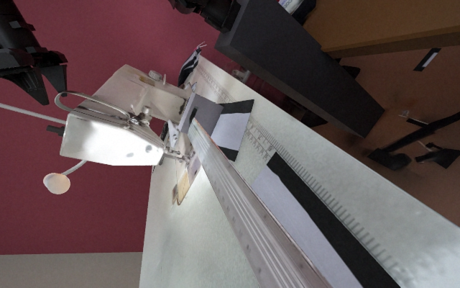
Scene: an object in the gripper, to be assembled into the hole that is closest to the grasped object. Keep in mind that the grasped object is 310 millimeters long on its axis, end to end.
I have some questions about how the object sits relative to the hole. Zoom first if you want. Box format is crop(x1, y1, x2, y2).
crop(140, 70, 240, 170)
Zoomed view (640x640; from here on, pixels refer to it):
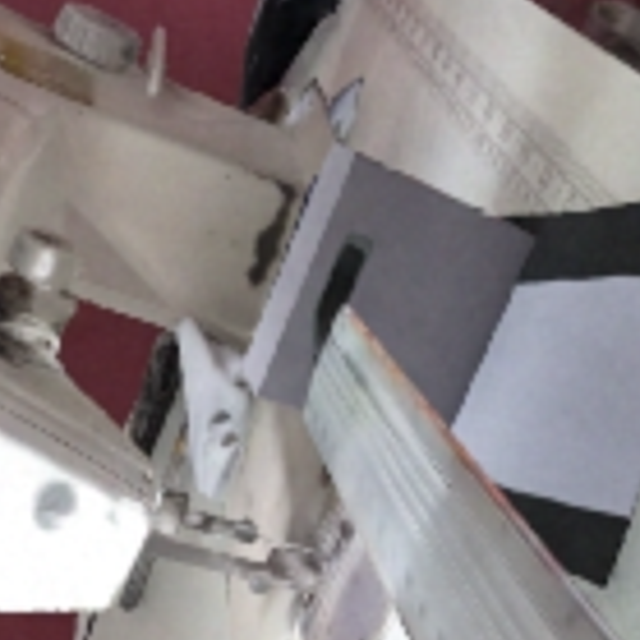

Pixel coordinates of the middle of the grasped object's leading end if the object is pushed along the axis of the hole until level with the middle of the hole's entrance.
(292, 310)

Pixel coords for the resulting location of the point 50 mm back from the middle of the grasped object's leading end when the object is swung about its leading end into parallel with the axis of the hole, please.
(367, 433)

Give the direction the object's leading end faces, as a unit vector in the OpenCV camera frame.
[-0.37, -0.37, 0.85]

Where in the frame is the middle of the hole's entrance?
(332, 303)

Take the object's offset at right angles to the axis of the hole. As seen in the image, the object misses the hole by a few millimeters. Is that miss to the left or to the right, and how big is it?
To the left, 11.3 mm

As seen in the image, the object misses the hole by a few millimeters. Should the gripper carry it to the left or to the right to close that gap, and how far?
To the right, 11.3 mm

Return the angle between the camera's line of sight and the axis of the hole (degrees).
17.2°

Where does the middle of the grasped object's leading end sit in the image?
(323, 361)

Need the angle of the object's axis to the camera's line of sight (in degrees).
18.7°

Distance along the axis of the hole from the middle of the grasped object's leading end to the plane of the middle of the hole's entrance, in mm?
Hard to tell at this size: about 41 to 73 mm. A closer look would settle it.
